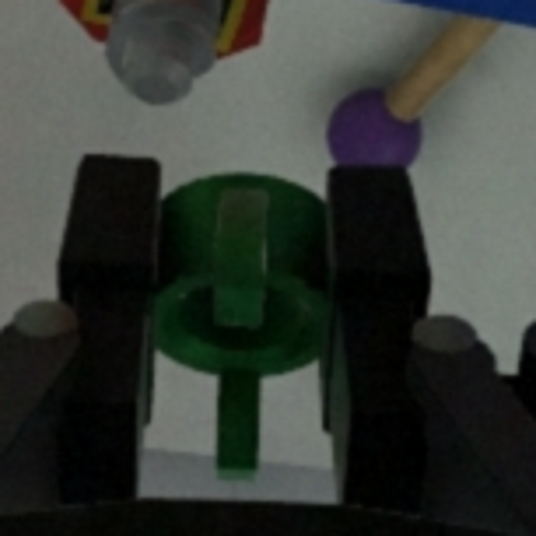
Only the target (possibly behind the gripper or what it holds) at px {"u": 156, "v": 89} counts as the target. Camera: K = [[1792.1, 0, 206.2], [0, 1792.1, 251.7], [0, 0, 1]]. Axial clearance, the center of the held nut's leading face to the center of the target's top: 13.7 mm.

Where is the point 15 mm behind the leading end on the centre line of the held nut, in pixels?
(238,364)
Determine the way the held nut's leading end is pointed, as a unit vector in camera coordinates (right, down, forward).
[0.05, -0.81, 0.59]
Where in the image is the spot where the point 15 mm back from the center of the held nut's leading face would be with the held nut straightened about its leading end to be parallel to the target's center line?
(238,358)
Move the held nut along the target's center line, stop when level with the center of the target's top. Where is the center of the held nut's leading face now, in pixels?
(250,122)
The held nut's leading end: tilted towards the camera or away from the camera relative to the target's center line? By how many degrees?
towards, 4°
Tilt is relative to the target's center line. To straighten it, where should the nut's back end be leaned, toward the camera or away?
It should be leaned toward the camera.
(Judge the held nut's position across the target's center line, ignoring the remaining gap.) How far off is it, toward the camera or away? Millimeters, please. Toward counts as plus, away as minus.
-4 mm
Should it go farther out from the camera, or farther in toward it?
Farther in toward the camera, 4 mm.
